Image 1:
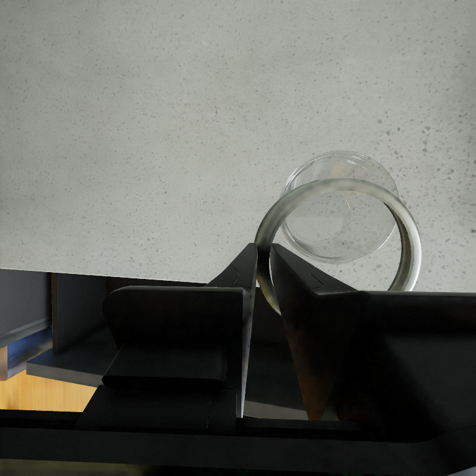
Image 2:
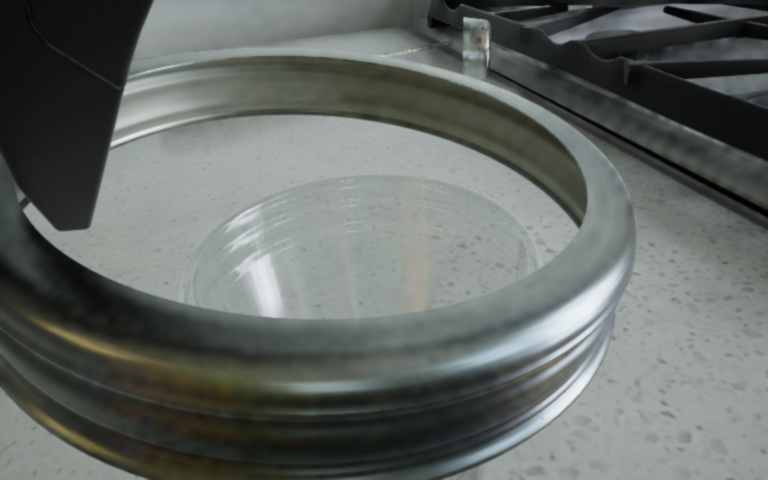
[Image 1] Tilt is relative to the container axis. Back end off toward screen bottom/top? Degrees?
Toward screen bottom, 5°

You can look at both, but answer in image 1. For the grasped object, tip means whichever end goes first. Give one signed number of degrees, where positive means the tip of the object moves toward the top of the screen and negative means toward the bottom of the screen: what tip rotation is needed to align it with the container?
-5

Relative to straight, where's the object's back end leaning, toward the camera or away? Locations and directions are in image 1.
It's leaning away from the camera.

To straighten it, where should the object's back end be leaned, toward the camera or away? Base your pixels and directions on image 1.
It should be leaned toward the camera.

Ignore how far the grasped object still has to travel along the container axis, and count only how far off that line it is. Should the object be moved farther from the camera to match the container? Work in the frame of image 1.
Yes

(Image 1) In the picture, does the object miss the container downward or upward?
It misses downward in the picture.

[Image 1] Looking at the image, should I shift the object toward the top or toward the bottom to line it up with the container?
Shift it toward the top of the image.
